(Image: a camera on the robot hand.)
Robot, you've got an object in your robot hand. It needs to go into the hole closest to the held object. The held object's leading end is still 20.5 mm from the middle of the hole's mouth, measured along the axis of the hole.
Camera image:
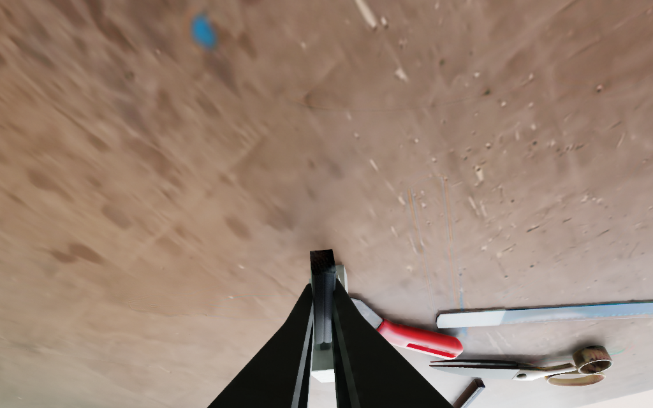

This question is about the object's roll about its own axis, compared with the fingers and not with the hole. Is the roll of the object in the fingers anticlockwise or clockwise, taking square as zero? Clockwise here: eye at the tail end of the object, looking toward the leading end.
anticlockwise

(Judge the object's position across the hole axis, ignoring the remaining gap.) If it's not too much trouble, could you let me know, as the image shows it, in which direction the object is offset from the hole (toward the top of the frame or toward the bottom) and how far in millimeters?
Toward the bottom of the frame, 2.5 mm

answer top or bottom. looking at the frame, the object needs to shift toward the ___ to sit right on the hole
top

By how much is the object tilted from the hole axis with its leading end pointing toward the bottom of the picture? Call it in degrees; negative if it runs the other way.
7

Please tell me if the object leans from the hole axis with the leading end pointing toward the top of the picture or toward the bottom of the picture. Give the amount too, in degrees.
7 deg down

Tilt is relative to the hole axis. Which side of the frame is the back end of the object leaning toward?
Right

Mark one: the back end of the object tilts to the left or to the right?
right

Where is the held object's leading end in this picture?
(322, 331)

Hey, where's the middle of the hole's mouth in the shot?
(322, 337)

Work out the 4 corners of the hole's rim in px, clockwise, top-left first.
(314, 327), (330, 325), (331, 349), (314, 351)

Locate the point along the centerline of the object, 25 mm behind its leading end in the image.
(322, 307)

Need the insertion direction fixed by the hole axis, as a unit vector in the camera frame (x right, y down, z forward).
[0.19, 0.69, 0.70]

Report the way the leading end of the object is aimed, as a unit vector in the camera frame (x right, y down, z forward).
[-0.02, 0.79, 0.62]

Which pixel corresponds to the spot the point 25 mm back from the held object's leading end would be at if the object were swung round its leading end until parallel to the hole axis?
(311, 314)

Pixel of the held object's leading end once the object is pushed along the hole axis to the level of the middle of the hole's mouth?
(329, 342)
